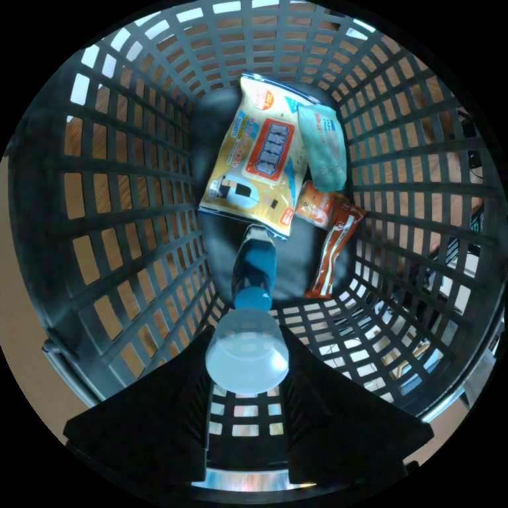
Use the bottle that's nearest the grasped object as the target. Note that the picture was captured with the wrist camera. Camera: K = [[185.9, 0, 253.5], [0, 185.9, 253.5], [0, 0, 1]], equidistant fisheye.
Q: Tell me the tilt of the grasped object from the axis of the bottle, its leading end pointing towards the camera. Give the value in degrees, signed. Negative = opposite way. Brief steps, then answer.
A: If it were straight, the grasped object would be seen about 42° from end-on
It's seen about 28° from end-on
Its back end leans 42 - 28 = 14° nearer to the camera, so its leading end points further from the camera
Final answer: -14
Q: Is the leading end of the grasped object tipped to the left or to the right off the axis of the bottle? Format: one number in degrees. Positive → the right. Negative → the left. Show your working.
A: Leading end at (248,336)
20 mm back along its center line: (247,358)
If it were straight, that would be at (246,365)
The difference has a component of 0.8 px to the right
At about 2.4 px/mm, that's 0.8 / 2.4 = 0.3 mm
Its back end leans asin(0.3 / 20) = 1° that way, so its leading end points to the left
Final answer: -1
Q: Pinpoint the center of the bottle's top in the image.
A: (253,303)
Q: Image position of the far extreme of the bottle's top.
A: (252,319)
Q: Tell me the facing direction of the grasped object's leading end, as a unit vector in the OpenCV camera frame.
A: [-0.02, -0.05, 1.00]
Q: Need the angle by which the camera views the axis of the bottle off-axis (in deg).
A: 32°
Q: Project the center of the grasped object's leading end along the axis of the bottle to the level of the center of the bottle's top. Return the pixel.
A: (249,301)
